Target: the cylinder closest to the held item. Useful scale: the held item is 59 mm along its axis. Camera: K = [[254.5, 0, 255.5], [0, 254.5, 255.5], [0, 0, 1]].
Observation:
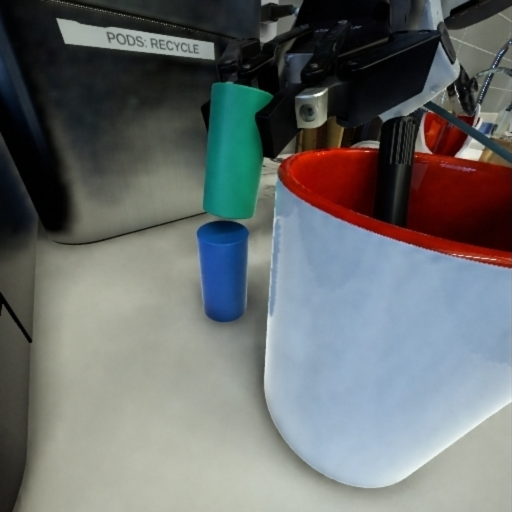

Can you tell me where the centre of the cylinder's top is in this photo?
(223, 231)

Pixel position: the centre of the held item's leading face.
(228, 211)

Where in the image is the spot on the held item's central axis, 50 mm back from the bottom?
(241, 111)

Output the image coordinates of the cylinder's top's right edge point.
(249, 231)

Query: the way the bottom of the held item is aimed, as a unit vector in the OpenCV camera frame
[-0.16, 0.90, 0.41]

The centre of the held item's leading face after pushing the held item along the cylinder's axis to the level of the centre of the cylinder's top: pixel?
(228, 226)

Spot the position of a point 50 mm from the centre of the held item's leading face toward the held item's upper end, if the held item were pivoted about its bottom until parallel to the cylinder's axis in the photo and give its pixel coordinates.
(228, 110)

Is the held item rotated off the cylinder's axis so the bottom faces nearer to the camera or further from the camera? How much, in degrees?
nearer, 8 degrees

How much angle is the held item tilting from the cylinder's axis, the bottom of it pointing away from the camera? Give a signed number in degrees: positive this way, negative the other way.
-8

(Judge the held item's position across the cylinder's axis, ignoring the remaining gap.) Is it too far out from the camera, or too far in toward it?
Too far out from the camera, 5.9 mm.

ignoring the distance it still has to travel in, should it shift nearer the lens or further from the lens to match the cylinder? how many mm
nearer the lens, 5.9 mm

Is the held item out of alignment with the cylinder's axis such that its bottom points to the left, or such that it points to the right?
left

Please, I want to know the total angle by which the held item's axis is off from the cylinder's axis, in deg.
11 degrees

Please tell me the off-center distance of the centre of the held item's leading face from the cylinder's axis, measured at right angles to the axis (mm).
6.8 mm
